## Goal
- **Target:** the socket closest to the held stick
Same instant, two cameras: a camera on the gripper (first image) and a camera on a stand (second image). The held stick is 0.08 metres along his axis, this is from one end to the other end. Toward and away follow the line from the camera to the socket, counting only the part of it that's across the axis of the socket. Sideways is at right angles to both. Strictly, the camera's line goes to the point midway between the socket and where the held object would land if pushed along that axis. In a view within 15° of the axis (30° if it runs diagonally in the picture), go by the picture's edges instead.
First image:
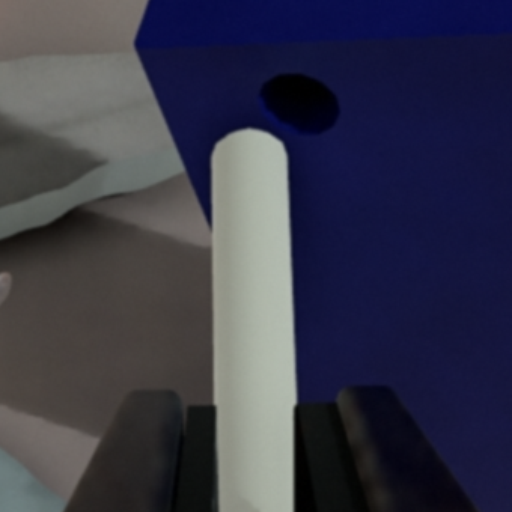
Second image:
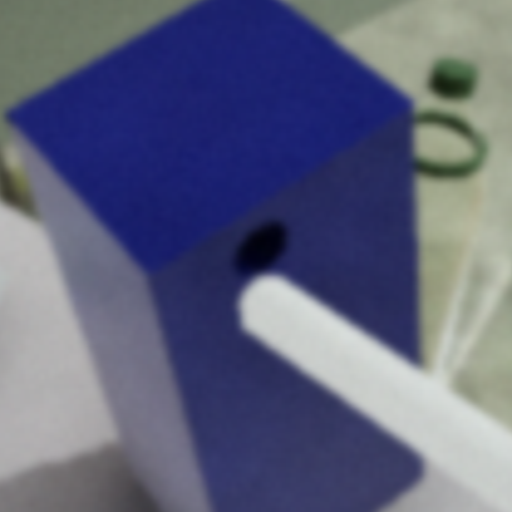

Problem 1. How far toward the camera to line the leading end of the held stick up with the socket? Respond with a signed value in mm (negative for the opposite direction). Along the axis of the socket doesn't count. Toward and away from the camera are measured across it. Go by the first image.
2.7

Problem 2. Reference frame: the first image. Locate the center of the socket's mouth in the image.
(298, 105)

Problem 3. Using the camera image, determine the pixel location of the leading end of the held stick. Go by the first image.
(248, 143)

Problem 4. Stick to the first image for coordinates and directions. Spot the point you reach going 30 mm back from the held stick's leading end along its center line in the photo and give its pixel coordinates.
(255, 423)

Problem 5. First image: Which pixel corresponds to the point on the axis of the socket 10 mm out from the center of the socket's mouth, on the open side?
(276, 188)

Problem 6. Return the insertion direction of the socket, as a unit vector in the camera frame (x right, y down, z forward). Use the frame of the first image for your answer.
[0.22, -0.89, 0.40]

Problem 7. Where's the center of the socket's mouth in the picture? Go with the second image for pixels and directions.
(260, 249)

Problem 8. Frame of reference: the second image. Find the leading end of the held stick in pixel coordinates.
(251, 294)

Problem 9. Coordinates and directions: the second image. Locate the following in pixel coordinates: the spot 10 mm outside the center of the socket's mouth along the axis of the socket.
(316, 304)

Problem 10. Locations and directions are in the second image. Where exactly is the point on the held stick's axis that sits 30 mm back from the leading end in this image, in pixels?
(485, 456)

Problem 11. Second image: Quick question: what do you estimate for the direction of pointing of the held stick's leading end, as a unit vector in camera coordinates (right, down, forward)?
[-0.71, -0.44, 0.54]

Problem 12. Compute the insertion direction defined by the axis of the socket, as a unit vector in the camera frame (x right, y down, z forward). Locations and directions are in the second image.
[-0.53, -0.52, 0.67]

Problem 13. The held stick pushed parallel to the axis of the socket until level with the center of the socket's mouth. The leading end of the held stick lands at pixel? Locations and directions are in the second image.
(231, 274)

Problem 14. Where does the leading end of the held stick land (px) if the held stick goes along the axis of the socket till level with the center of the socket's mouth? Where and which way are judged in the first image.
(257, 113)

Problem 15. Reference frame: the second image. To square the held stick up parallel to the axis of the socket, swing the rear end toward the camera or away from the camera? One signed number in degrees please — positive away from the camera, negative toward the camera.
-9

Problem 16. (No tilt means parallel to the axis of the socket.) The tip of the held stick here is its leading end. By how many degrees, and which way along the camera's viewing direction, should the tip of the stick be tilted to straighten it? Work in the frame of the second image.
9° away from the camera

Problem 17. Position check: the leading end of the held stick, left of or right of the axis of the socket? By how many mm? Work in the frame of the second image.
left, 4.4 mm
